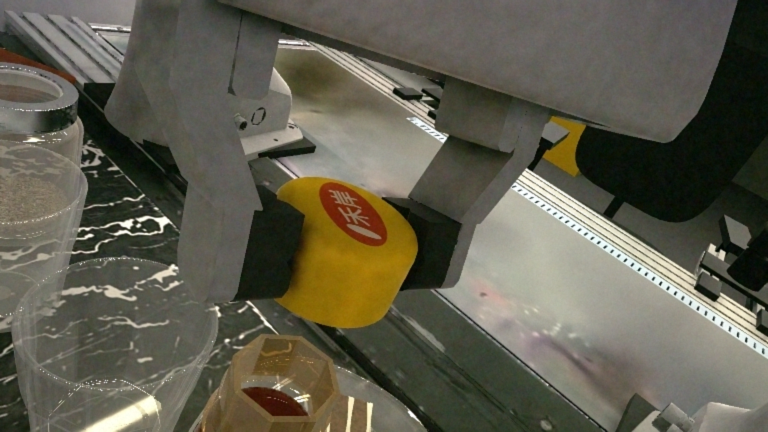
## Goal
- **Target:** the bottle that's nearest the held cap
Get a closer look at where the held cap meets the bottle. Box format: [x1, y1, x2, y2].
[170, 42, 560, 432]
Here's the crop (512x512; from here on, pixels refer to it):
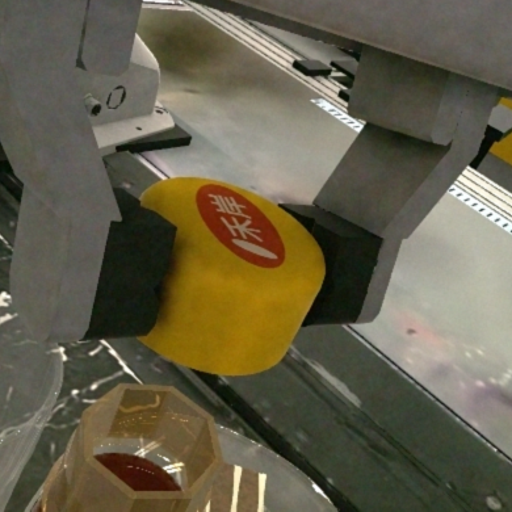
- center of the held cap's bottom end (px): (201, 308)
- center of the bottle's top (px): (154, 437)
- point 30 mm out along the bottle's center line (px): (208, 308)
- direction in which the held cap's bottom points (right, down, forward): [-0.39, 0.82, 0.41]
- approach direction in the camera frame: [-0.37, 0.80, 0.48]
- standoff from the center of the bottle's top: 24.6 mm
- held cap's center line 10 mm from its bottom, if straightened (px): (220, 261)
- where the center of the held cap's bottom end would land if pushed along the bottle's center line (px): (159, 409)

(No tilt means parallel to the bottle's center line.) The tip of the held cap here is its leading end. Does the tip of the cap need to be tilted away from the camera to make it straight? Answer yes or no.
yes

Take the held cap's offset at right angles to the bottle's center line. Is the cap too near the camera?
No

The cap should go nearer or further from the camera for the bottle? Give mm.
Nearer, 6.2 mm.

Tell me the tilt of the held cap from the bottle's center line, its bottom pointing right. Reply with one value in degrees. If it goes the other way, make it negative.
-1
